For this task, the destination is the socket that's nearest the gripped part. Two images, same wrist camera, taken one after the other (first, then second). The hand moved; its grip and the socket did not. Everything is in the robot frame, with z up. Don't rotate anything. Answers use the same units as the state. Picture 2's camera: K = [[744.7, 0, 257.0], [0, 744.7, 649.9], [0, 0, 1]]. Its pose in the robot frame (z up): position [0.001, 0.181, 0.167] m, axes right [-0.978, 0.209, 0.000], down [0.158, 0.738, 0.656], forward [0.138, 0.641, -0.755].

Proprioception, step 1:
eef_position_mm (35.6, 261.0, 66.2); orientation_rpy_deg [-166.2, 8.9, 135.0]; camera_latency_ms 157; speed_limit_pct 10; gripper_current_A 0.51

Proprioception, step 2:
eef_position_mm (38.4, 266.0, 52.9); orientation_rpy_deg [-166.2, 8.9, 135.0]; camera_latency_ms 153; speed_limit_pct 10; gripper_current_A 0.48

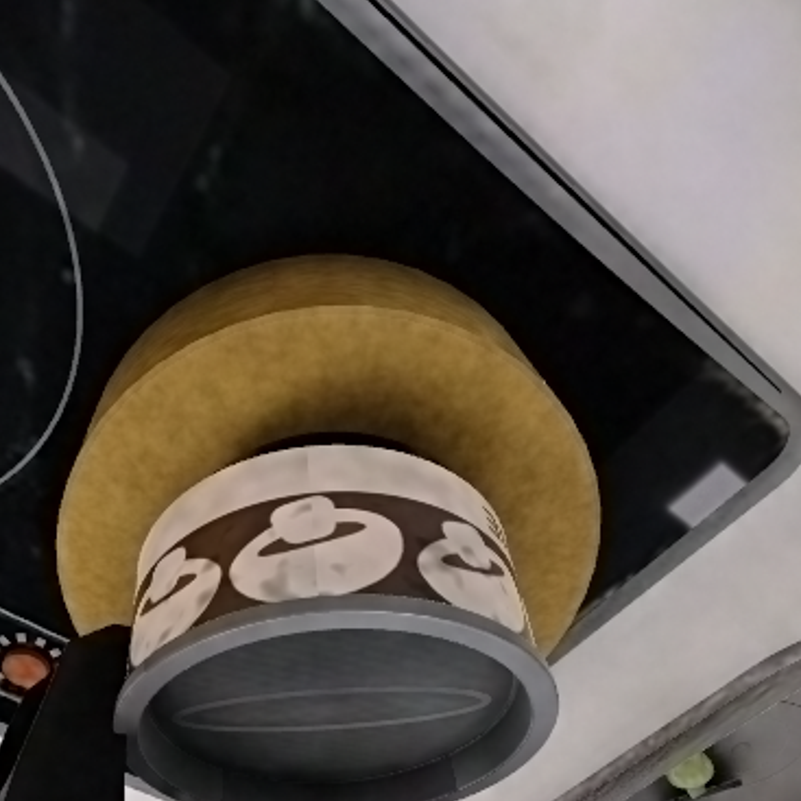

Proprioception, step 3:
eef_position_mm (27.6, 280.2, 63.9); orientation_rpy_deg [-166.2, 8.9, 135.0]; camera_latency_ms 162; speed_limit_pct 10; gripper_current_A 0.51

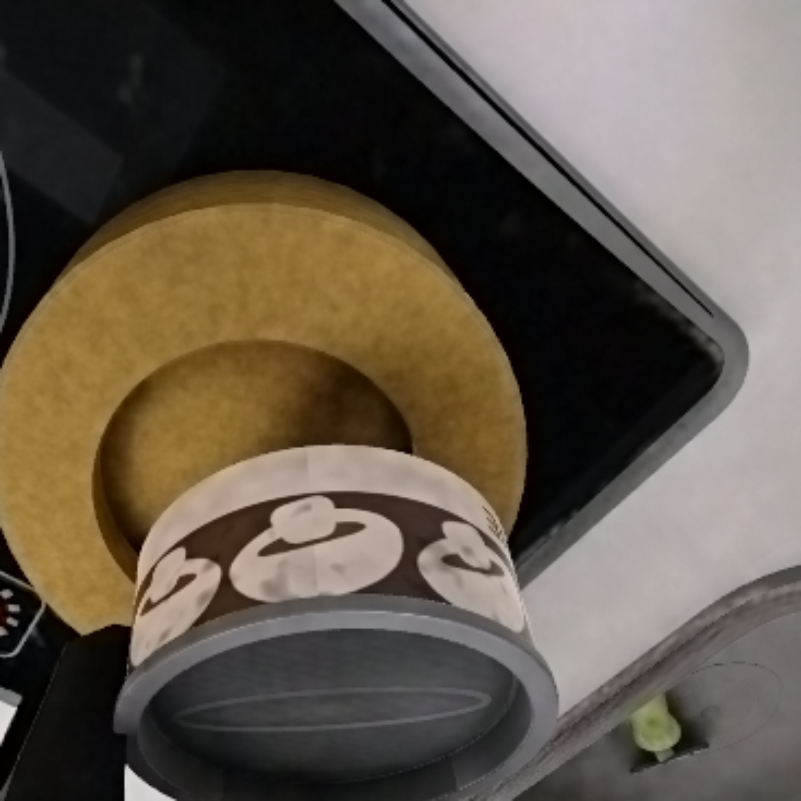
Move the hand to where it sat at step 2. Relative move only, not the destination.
(10.8, -14.2, -11.0)

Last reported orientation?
[-166.2, 8.9, 135.0]
